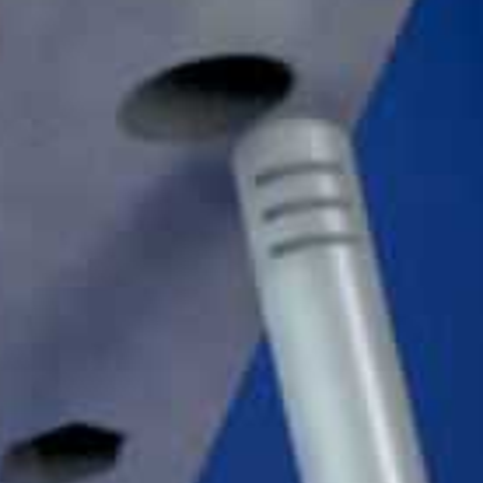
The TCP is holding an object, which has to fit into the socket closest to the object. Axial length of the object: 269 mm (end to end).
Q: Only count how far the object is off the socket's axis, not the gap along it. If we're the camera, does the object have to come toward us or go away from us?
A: toward us
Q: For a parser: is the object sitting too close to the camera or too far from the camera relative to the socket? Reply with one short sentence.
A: It is too far from the camera.
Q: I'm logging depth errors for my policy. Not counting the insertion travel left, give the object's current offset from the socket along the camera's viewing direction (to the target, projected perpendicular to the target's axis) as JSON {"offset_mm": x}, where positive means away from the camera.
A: {"offset_mm": 2.5}
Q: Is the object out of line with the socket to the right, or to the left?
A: right
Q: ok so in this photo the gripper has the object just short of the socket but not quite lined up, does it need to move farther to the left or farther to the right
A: farther to the left
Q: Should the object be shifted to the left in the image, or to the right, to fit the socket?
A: It should be shifted to the left.
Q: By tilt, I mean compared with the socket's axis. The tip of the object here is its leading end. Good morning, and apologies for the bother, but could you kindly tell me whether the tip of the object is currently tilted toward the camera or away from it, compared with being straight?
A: Toward
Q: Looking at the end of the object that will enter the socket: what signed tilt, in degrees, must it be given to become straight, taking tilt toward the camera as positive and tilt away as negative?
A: -5°
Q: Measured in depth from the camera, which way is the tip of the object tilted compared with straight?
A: Toward the camera
